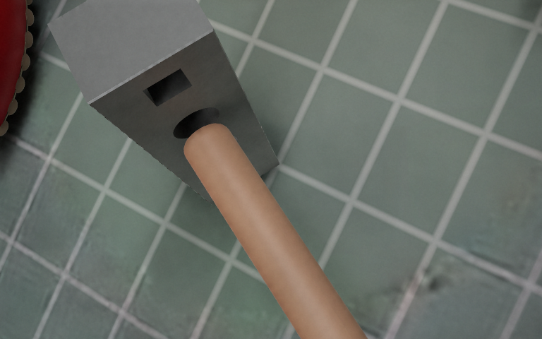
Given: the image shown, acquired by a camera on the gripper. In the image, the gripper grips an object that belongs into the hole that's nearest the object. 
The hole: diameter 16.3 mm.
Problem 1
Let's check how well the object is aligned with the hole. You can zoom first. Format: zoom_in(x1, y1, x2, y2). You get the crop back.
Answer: zoom_in(80, 69, 350, 339)
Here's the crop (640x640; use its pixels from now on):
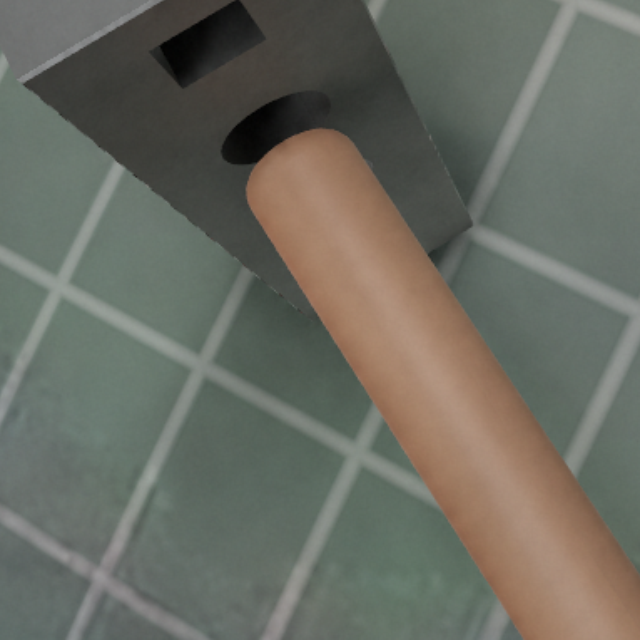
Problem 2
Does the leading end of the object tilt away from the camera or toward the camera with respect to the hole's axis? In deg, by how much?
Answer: 1.0° toward
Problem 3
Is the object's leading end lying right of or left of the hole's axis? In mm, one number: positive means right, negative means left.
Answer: -0.3
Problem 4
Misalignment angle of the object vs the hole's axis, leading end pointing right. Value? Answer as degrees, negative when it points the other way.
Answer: -3.2
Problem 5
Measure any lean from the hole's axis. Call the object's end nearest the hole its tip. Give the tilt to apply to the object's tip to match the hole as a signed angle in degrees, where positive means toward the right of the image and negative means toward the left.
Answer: +3.2°
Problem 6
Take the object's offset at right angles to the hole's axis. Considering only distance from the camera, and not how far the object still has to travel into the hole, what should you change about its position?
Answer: Move it farther from the camera
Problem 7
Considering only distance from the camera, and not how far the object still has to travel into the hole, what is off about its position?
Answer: It is too close to the camera
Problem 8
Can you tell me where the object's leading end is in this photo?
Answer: (288, 154)
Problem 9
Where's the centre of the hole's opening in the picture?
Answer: (276, 128)
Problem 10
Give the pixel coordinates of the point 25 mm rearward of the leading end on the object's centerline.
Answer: (389, 310)
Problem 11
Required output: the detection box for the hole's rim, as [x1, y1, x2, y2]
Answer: [221, 90, 330, 164]
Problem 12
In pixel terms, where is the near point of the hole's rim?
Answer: (263, 105)
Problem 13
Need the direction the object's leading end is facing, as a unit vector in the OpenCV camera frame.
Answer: [-0.54, -0.80, 0.27]
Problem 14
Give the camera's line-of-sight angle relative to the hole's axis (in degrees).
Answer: 65.6
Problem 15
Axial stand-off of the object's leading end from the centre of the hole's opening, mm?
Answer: 5.9 mm
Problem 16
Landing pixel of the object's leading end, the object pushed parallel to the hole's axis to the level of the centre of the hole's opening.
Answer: (268, 118)
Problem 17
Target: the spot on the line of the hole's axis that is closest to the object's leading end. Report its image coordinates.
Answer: (296, 164)
